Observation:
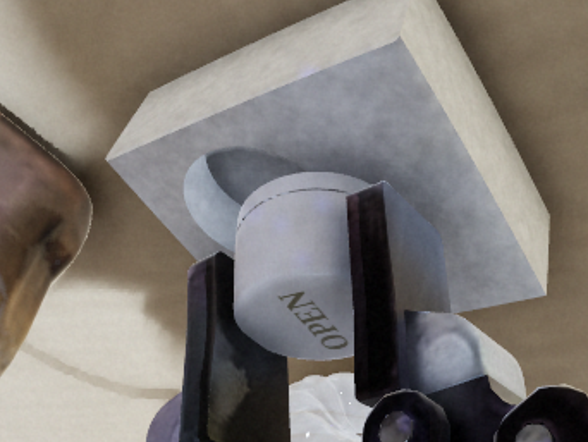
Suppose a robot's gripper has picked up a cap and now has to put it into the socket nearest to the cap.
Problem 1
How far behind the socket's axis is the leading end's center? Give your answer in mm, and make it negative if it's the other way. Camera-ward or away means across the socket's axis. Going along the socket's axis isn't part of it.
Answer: -5.8

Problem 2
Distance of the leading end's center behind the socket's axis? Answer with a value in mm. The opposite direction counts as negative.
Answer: -5.8

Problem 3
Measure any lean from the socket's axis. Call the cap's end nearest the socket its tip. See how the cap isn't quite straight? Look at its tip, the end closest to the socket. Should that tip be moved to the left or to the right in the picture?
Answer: Right
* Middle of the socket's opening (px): (257,208)
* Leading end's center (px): (318,227)
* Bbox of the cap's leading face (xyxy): [238, 171, 399, 273]
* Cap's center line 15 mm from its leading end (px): (316,292)
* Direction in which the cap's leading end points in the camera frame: [0.03, -0.79, 0.62]
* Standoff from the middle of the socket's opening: 4.0 mm
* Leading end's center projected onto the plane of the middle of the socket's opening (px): (323,212)
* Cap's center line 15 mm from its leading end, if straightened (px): (298,286)
